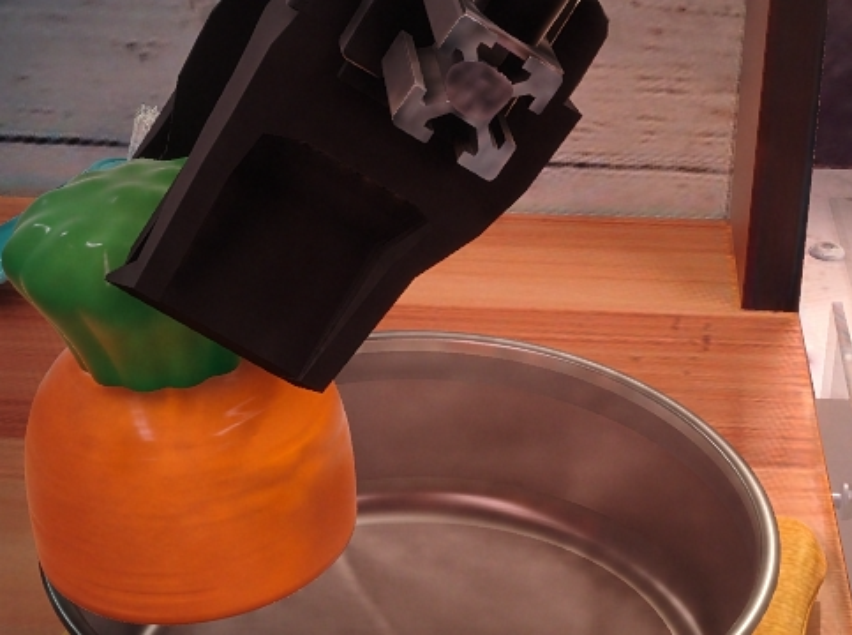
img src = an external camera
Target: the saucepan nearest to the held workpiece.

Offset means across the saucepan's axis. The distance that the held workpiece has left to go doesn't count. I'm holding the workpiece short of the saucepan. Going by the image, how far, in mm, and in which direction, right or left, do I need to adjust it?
27.1 mm, right
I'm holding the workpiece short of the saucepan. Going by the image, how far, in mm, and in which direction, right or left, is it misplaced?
27.1 mm, left
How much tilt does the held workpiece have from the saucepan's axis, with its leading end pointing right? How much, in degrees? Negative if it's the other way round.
2
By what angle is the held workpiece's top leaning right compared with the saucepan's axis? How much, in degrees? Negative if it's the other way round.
-2
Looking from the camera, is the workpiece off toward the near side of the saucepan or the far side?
Near side
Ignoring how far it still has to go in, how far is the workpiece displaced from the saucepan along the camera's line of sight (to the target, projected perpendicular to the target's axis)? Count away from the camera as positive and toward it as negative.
-14.1 mm
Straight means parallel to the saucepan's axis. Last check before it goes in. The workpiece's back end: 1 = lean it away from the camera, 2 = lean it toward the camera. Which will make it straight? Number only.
1
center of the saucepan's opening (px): [418, 507]
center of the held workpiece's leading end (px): [200, 529]
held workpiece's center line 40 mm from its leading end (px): [161, 229]
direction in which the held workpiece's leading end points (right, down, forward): [0.00, 0.87, 0.49]
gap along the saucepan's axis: 7.9 mm
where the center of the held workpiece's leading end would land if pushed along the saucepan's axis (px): [204, 583]
